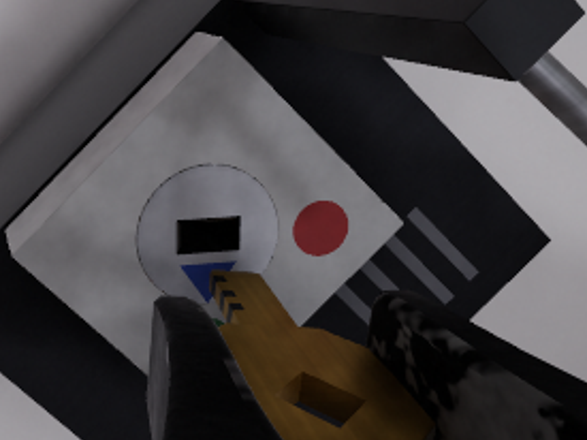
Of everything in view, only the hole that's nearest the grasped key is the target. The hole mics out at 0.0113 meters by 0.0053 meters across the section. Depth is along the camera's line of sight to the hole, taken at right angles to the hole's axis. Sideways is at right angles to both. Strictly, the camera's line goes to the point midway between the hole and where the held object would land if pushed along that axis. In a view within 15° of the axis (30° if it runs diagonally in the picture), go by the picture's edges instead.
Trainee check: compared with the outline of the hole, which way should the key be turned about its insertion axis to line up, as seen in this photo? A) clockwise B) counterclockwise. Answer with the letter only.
B
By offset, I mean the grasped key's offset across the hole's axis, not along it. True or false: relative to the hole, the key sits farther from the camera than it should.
True
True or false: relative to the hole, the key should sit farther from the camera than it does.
False
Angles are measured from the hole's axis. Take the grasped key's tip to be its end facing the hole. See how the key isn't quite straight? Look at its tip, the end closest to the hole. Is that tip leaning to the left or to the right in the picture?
Right
